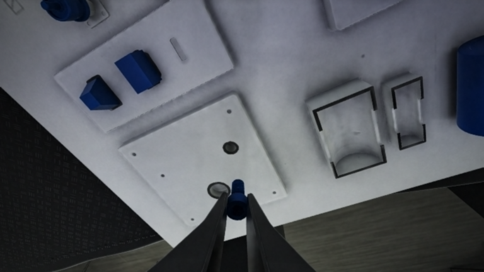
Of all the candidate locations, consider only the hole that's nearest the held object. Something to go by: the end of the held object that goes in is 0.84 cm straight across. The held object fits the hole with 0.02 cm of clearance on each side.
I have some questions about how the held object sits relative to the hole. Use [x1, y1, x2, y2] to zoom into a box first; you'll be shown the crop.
[170, 110, 300, 240]
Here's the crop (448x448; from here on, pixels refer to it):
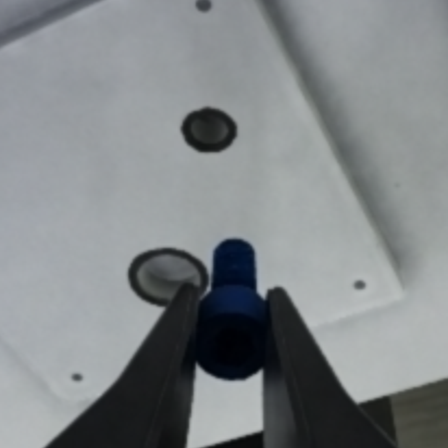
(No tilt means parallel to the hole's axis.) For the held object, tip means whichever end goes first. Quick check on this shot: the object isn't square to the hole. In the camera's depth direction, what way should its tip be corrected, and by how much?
Toward the camera, 13°
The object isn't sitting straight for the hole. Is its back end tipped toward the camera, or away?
Toward
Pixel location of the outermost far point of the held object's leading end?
[232, 274]
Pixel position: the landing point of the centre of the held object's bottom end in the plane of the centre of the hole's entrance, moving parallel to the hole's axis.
[240, 151]
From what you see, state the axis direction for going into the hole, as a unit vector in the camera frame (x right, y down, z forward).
[0.02, -0.50, 0.87]
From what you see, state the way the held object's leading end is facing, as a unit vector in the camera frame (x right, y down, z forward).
[0.00, -0.29, 0.96]
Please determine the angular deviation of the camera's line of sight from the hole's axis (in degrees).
33 deg
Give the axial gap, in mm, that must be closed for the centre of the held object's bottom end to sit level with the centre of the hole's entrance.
36 mm
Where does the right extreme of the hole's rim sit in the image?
[227, 132]
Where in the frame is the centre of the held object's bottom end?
[234, 255]
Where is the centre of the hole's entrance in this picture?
[209, 130]
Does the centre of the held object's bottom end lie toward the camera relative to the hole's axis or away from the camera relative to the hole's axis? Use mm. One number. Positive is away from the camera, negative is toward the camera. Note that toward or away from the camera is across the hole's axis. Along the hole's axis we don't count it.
5
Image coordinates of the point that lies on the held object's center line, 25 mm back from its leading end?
[230, 335]
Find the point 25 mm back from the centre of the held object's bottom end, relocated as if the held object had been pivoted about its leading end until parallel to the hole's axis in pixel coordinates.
[228, 361]
